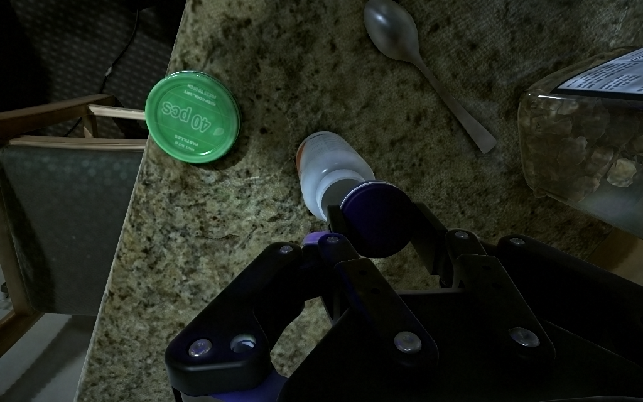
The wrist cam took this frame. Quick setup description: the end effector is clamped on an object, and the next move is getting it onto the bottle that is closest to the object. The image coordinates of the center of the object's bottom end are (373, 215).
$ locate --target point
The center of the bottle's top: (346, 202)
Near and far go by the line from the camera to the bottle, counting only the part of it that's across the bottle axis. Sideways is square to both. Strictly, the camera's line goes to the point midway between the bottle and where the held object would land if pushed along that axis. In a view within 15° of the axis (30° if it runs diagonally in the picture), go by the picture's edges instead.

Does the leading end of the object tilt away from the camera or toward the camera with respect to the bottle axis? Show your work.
If it were straight, the object would be seen about 31° from end-on
It's seen about 20° from end-on
Its tail end leans 31 - 20 = 11° toward the camera, so its leading end points away from the camera
Answer: away
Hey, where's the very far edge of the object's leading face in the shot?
(390, 244)
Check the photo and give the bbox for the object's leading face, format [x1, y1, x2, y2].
[337, 179, 409, 249]
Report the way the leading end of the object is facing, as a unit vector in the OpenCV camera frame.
[-0.03, -0.23, 0.97]
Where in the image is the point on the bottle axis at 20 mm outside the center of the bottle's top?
(353, 217)
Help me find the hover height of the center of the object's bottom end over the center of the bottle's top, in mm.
21.1
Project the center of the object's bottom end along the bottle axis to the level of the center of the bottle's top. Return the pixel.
(363, 200)
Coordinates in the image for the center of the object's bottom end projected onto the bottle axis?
(354, 218)
